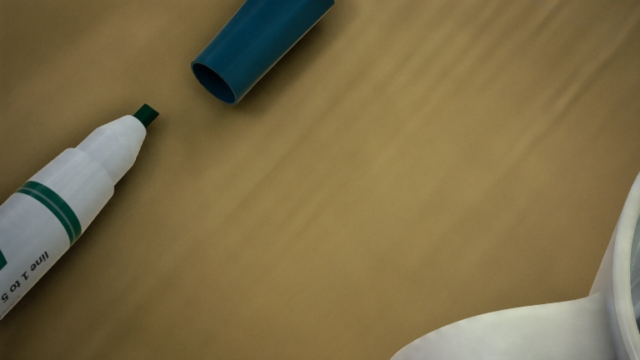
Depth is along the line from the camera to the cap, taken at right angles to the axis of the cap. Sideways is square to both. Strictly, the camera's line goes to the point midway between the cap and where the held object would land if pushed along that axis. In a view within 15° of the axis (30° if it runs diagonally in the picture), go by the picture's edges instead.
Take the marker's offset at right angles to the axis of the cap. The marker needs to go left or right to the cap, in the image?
Right

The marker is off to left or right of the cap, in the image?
Left

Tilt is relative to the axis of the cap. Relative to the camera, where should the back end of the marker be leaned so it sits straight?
Away from the camera

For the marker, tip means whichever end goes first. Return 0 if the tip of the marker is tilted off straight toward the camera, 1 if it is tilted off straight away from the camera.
1

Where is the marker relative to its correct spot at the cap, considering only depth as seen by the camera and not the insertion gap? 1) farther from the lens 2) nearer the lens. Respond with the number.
1

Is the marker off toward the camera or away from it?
away

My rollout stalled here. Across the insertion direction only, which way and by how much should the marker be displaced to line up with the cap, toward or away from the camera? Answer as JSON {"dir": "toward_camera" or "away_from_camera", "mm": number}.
{"dir": "toward_camera", "mm": 7.9}
